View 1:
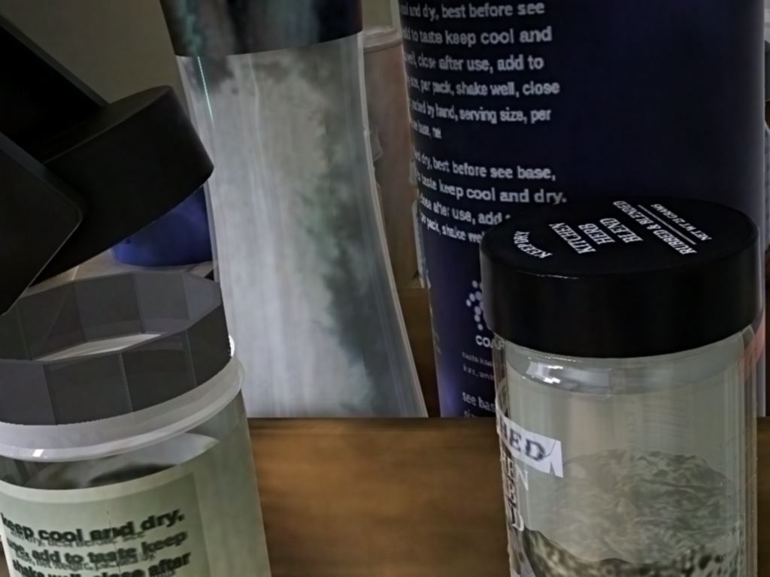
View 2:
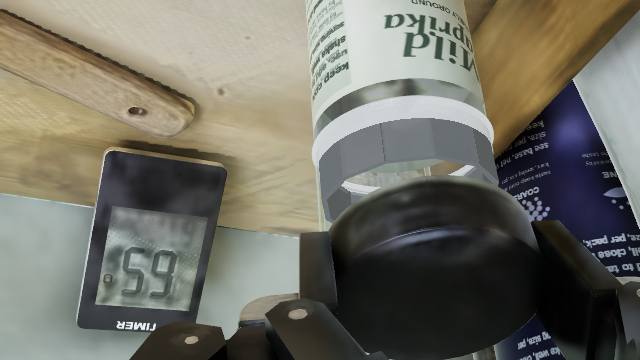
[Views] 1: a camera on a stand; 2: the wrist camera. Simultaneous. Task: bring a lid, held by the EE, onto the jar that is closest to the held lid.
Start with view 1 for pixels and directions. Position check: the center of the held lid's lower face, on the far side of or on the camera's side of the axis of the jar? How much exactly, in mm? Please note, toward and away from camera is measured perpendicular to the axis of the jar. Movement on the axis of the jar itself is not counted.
Far side, 2.4 mm
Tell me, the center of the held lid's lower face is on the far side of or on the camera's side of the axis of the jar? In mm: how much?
Far side, 2.4 mm
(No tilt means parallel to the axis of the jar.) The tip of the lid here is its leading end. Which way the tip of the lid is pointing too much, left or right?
It points too much to the right.
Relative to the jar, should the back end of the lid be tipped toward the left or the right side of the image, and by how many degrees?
Toward the right side, 18 degrees
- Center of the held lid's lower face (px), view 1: (80, 233)
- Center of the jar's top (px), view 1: (93, 312)
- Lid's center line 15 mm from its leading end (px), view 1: (36, 155)
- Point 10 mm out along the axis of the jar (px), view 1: (82, 258)
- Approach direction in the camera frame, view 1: [0.11, 0.94, 0.32]
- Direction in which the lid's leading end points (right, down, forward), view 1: [0.41, 0.85, 0.32]
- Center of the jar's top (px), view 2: (409, 201)
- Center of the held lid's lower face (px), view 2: (426, 250)
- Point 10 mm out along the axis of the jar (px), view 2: (414, 237)
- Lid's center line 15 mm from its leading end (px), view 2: (436, 299)
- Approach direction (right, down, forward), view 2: [-0.06, -0.87, 0.48]
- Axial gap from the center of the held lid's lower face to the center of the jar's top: 13.8 mm
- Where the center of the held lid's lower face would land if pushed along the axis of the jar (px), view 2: (418, 200)
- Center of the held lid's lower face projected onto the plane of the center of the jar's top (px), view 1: (95, 308)
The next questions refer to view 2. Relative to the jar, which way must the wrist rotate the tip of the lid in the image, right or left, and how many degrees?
Right, 3 degrees
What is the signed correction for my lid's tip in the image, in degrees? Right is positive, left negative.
3°
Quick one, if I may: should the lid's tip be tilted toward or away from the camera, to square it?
Toward
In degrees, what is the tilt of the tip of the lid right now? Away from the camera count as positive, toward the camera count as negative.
+18°
